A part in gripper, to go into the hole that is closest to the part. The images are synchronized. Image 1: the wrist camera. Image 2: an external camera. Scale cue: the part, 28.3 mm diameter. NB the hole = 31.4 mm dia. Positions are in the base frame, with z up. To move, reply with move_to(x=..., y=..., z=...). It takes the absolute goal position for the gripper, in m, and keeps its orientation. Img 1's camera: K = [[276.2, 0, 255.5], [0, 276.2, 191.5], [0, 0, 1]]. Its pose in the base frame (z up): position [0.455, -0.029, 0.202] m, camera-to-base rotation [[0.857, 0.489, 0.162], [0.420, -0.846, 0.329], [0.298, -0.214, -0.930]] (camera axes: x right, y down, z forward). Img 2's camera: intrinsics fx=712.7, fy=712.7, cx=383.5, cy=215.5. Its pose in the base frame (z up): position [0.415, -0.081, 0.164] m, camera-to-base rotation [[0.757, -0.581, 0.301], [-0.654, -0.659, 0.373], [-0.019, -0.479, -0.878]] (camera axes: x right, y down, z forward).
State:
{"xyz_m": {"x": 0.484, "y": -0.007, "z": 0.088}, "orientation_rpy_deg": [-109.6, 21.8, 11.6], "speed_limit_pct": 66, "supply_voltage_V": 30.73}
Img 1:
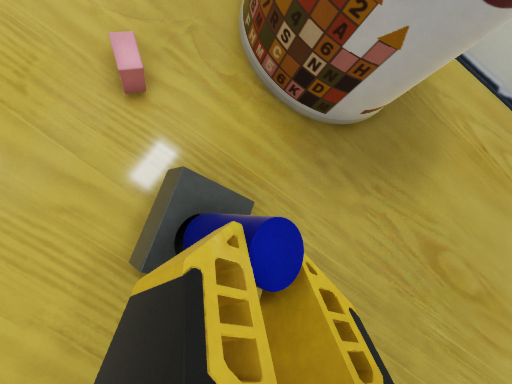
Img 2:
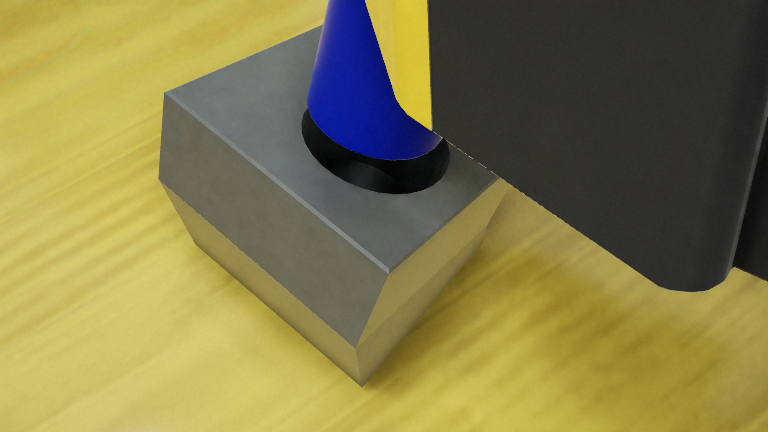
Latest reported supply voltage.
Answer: 30.73 V
